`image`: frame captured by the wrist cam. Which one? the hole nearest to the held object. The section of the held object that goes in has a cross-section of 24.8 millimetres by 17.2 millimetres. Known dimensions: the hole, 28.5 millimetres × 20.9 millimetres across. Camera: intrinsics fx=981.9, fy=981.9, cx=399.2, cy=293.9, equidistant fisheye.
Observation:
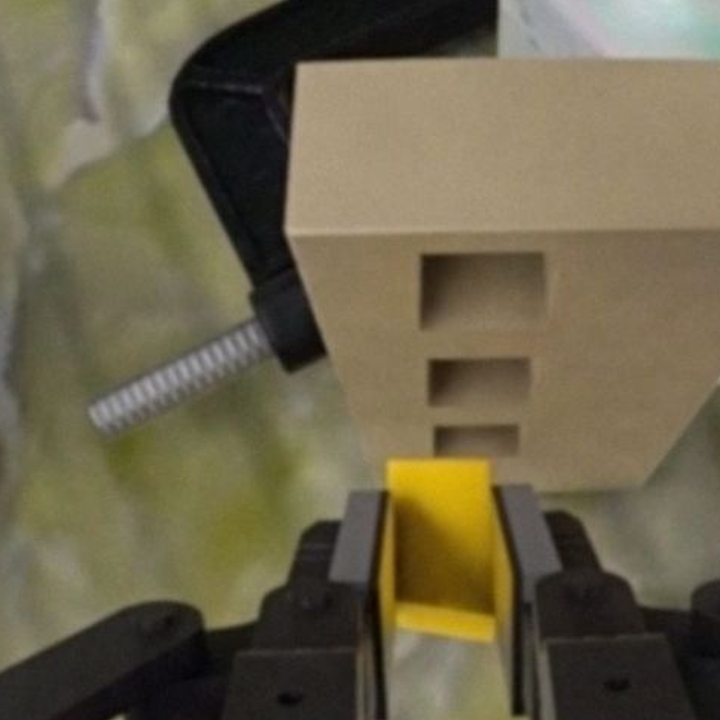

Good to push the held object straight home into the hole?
No. Tilt the held object's tail end 5 degrees away from the camera, pivoting on its leading end. Move the held object 7.6 mm right and 5.6 mm away from the camera. Then guide it straight in.

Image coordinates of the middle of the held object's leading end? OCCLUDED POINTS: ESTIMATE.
x=440, y=482

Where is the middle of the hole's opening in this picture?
x=480, y=384

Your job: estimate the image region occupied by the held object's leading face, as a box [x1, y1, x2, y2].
[387, 457, 490, 503]

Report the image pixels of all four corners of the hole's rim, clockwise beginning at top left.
x=422, y=358, x=541, y=356, x=531, y=406, x=427, y=407

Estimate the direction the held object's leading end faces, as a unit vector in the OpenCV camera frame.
[0.02, -0.87, 0.49]

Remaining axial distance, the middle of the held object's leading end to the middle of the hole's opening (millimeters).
20.2 mm

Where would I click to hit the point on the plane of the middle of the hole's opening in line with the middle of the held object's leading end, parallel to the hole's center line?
x=439, y=374

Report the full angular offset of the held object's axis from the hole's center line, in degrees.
5 degrees
